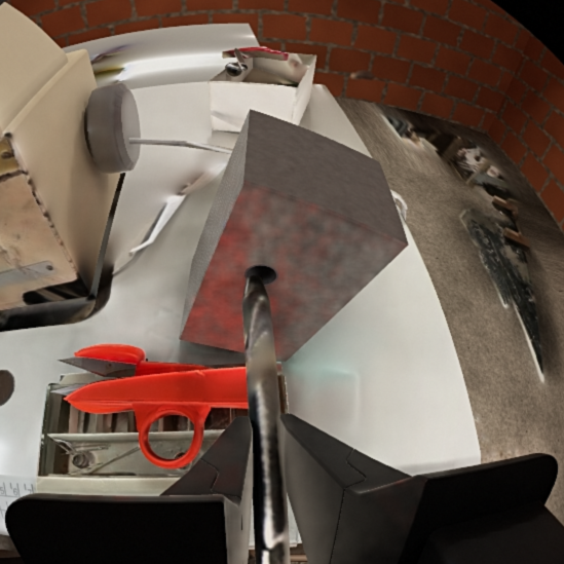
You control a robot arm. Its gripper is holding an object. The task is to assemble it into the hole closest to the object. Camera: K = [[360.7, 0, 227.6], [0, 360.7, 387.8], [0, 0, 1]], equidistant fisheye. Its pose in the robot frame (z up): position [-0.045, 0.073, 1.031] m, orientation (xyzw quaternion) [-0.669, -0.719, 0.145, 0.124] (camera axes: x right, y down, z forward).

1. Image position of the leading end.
[253, 280]
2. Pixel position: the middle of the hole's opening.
[261, 275]
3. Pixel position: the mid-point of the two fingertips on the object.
[259, 431]
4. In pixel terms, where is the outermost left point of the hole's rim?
[246, 274]
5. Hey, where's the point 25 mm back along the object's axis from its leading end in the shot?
[259, 339]
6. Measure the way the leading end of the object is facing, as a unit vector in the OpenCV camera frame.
[-0.03, -0.93, 0.36]
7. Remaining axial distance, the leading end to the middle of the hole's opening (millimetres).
2.3 mm
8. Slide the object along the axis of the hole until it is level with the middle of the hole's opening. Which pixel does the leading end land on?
[254, 275]
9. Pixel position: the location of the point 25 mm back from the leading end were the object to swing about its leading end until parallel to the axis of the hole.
[250, 338]
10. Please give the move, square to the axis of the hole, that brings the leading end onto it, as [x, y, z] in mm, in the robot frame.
[0.0, 2.7, 0.5]
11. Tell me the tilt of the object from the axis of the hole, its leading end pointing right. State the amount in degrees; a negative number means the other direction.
-6.2
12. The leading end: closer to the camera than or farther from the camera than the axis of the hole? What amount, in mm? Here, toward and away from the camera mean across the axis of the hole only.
0.4 mm farther
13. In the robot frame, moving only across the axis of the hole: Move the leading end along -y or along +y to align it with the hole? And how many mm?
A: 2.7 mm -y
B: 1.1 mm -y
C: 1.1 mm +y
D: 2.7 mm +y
D
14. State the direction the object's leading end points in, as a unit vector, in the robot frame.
[-0.99, -0.11, 0.01]
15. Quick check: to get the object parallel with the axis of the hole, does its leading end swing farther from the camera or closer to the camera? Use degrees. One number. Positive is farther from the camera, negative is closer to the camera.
+0.9
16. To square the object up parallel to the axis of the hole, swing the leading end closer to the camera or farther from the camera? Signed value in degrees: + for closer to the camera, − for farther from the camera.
-0.9
